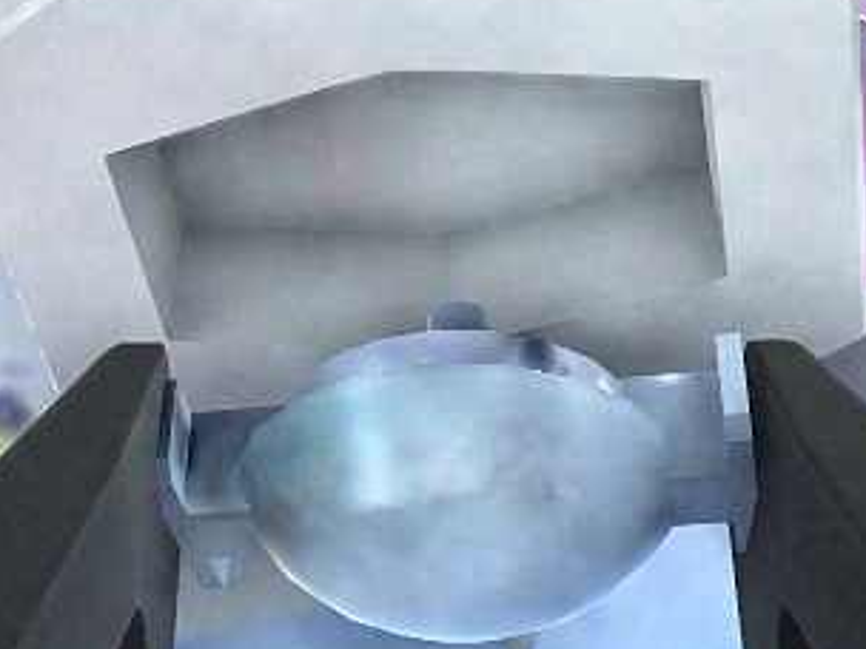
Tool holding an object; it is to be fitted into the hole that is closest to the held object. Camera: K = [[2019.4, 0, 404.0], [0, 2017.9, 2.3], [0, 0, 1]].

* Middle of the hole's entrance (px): [423, 217]
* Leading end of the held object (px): [458, 317]
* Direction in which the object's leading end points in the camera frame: [0.01, -0.73, 0.68]
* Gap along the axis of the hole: 2.0 mm
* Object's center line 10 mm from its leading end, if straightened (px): [462, 452]
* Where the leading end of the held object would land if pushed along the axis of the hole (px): [458, 293]
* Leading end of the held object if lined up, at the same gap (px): [424, 241]

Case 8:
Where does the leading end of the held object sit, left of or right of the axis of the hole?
Right

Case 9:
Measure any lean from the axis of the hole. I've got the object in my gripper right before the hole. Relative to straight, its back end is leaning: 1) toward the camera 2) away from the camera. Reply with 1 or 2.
2

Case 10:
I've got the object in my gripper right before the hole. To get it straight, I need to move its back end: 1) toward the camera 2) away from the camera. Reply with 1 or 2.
1

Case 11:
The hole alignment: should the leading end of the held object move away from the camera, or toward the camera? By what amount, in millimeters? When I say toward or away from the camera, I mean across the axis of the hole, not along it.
6.3 mm toward

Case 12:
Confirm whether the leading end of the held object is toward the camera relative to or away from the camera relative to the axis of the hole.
Away
